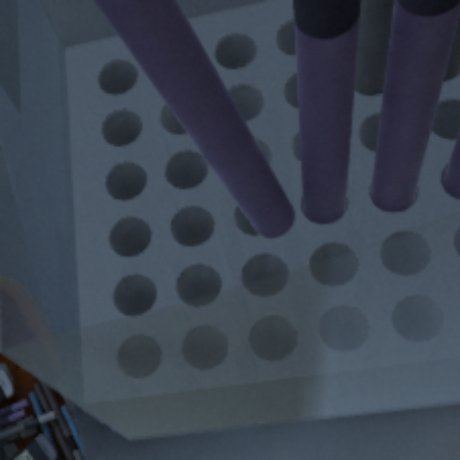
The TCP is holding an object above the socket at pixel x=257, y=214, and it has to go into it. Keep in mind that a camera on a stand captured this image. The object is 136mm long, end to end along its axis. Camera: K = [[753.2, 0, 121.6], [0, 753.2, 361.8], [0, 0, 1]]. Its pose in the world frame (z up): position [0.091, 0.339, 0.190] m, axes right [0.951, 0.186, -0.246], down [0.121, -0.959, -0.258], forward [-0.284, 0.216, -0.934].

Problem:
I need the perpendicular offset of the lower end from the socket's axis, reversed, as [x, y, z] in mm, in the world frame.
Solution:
[-4.5, 2.9, 0.0]
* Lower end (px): (275, 221)
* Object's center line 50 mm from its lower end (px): (186, 79)
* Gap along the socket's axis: 3.3 mm
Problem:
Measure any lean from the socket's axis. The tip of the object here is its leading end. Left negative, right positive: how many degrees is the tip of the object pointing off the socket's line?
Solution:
12°
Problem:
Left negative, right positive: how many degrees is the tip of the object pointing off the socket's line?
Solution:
12°
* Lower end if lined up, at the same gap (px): (255, 207)
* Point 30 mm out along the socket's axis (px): (243, 137)
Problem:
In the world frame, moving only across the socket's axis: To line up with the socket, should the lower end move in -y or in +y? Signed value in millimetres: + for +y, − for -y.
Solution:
2.9
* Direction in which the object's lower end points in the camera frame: [0.44, 0.25, 0.86]
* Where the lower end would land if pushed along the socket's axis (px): (276, 228)
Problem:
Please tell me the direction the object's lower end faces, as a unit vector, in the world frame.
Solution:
[0.20, 0.02, -0.98]
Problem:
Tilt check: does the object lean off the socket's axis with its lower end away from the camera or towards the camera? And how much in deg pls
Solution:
Towards, 2°
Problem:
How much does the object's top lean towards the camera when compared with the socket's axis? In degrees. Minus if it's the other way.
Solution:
-2
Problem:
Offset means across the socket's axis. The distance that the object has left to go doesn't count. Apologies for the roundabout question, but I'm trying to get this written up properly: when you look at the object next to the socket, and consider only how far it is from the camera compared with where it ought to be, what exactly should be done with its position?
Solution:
Move it farther from the camera
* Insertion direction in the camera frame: [0.25, 0.26, 0.93]
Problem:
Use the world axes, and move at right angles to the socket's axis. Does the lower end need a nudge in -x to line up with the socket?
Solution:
Yes
